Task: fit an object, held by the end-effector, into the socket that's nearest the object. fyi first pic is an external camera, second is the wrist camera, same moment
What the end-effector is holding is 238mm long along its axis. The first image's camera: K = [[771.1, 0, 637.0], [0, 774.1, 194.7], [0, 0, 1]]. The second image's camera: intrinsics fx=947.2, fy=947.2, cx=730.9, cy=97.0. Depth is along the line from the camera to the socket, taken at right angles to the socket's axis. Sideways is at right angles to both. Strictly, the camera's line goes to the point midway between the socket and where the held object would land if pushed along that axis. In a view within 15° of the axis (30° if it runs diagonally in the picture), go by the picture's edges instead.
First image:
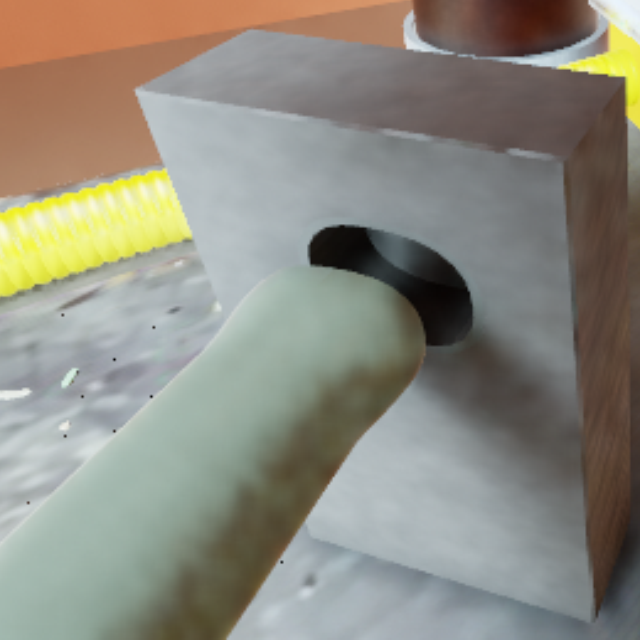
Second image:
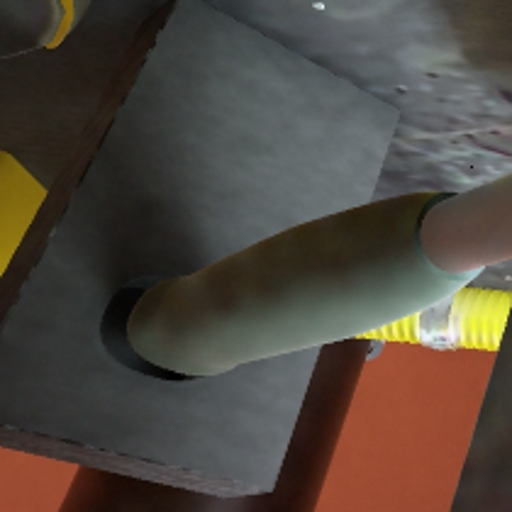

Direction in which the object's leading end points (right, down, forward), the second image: [-0.70, 0.27, 0.66]
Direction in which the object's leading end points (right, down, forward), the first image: [0.20, -0.47, 0.86]
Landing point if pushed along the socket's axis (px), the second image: [170, 334]
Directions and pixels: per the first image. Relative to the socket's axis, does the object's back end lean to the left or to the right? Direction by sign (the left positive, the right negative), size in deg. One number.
-1
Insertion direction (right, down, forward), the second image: [-0.77, 0.30, 0.57]
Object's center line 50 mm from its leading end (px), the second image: [268, 301]
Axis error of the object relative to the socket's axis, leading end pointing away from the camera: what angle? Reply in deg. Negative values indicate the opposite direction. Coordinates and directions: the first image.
+7
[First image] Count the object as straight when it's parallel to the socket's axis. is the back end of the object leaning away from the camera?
no
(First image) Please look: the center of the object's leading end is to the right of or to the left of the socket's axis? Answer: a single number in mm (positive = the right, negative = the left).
-1.5
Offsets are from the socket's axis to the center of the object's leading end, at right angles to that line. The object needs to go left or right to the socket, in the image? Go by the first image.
Right
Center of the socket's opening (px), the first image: [389, 287]
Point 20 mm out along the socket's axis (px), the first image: [310, 379]
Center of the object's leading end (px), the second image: [187, 328]
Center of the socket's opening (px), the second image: [169, 328]
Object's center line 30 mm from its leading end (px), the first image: [213, 477]
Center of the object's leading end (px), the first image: [350, 317]
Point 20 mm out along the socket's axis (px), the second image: [207, 314]
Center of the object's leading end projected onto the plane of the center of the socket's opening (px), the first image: [383, 280]
